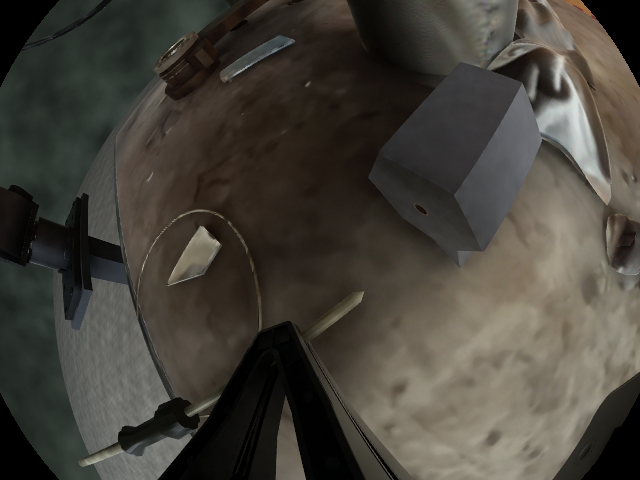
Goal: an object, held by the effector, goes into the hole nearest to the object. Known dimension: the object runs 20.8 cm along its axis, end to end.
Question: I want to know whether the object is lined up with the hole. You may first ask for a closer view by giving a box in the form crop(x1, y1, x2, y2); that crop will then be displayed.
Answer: crop(300, 170, 490, 360)
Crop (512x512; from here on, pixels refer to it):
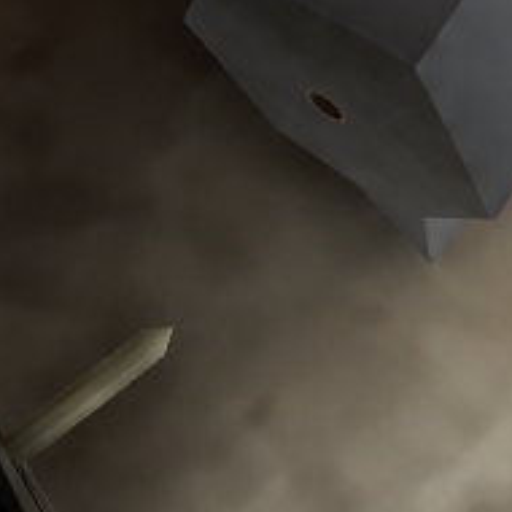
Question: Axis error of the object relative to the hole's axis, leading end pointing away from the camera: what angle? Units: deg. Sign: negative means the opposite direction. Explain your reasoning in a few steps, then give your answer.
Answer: If it were straight, the object would be seen about 94° from end-on
It's seen about 82° from end-on
Its back end leans 94 - 82 = 12° nearer to the camera, so its leading end points further from the camera
Final answer: 12
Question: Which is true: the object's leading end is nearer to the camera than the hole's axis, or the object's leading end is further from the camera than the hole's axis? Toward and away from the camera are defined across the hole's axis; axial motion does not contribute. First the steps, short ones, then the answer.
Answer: Leading end at (173, 325), hole at (325, 106)
Gap along the axis ≈ 30.6 mm
Pushed straight in, it lands at (337, 126)
Its miss has a component of 8.4 px further from the camera
Scale that way ≈ 2.68 px/mm
Offset = 8.4 / 2.68 = 3.1 mm
Final answer: further
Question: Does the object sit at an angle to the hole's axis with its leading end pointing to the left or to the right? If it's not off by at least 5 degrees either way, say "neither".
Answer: right
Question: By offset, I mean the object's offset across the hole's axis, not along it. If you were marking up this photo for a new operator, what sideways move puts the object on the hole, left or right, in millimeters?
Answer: Left, 2.6 mm
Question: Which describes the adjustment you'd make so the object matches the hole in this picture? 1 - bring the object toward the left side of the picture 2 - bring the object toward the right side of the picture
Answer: 1
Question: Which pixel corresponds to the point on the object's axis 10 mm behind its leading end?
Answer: (105, 380)
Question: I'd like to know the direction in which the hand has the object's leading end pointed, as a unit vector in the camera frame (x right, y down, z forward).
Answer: [0.79, -0.60, 0.12]
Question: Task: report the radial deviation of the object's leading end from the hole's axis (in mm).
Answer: 4.1
